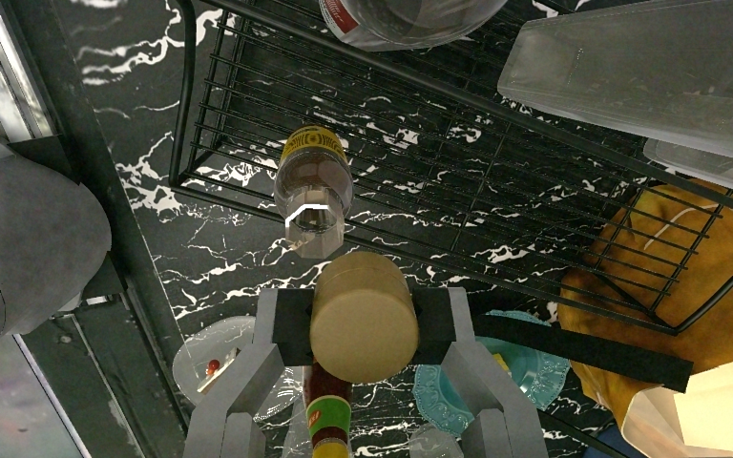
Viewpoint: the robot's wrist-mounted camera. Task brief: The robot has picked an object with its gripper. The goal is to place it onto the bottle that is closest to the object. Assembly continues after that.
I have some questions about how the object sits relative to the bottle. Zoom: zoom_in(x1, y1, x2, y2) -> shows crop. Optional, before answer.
zoom_in(270, 220, 470, 420)
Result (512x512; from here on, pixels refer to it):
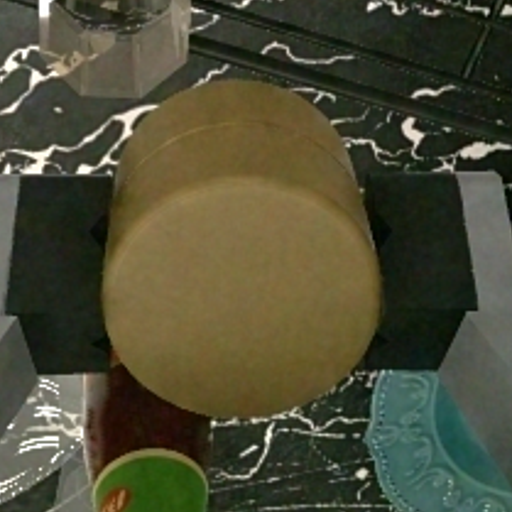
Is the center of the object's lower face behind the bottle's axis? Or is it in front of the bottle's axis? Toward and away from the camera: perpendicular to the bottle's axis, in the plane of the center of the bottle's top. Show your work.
Leading end at (234, 187), bottle at (114, 30)
Gap along the axis ≈ 36.5 mm
Pushed straight on, it lands at (209, 67)
Its miss has a component of 47.9 px away from the viewer
Scale that way ≈ 6.01 px/mm
Offset = 47.9 / 6.01 = 8.0 mm
So: behind
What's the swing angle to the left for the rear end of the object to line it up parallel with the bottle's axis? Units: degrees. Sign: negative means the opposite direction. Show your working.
Leading end at (234, 187)
20 mm back along its center line: (241, 273)
If it were straight, that would be at (253, 282)
The difference has a component of 11.9 px to the left
At about 9.31 px/mm, that's 11.9 / 9.31 = 1.3 mm
Its rear end leans asin(1.3 / 20) = 4° that way, so its leading end points to the right
So: -4
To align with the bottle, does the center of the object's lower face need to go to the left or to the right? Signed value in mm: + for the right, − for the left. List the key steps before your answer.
Leading end at (234, 187), bottle at (114, 30)
Gap along the axis ≈ 36.5 mm
Pushed straight on, it lands at (209, 67)
Its miss has a component of 90.0 px to the right
Scale that way ≈ 6.56 px/mm
Offset = 90.0 / 6.56 = 13.7 mm
So: -13.7
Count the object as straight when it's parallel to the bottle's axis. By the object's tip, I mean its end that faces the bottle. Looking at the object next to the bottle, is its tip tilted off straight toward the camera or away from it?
Its tip is tilted off away from the camera.
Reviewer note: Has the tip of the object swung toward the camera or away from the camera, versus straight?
The tip has swung 4° away from the camera.
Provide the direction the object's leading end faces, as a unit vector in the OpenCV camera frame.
[-0.05, -0.32, 0.95]
